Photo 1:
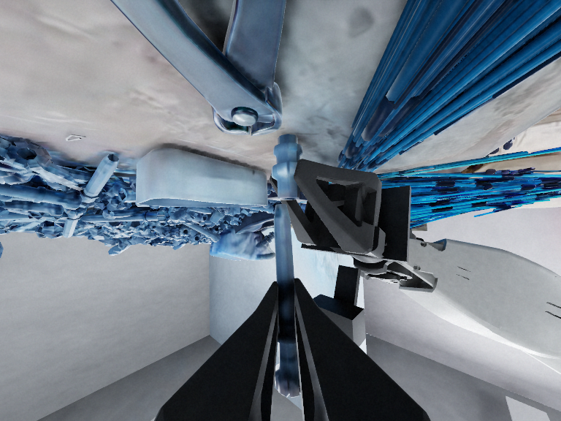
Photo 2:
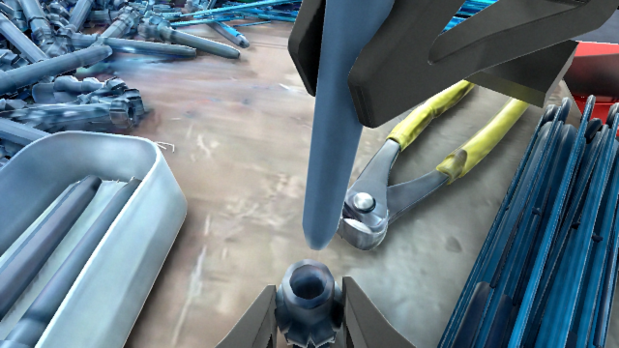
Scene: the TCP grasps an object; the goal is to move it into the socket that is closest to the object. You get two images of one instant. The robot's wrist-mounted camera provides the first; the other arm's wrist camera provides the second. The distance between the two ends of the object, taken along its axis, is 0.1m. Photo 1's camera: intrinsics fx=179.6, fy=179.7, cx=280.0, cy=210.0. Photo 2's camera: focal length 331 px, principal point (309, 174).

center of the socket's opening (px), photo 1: (289, 198)
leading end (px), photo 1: (281, 205)
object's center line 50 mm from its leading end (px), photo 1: (286, 288)
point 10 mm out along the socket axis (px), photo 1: (289, 213)
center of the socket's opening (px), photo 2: (308, 281)
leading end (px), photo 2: (316, 240)
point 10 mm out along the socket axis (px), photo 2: (307, 264)
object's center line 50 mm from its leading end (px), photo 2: (344, 88)
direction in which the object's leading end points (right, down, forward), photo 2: [-0.09, 0.72, 0.68]
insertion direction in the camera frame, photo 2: [0.01, 0.69, 0.73]
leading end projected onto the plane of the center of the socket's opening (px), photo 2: (316, 249)
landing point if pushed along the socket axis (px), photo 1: (280, 197)
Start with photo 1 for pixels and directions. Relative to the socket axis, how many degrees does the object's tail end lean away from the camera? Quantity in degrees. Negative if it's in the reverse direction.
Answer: -6
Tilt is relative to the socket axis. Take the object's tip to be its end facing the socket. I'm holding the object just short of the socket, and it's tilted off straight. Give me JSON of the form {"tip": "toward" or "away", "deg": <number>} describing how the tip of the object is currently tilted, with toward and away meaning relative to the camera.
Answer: {"tip": "away", "deg": 6}
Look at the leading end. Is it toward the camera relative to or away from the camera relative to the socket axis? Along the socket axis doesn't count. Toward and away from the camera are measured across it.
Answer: toward
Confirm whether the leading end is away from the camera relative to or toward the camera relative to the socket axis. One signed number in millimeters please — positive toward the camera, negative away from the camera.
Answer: 9.2
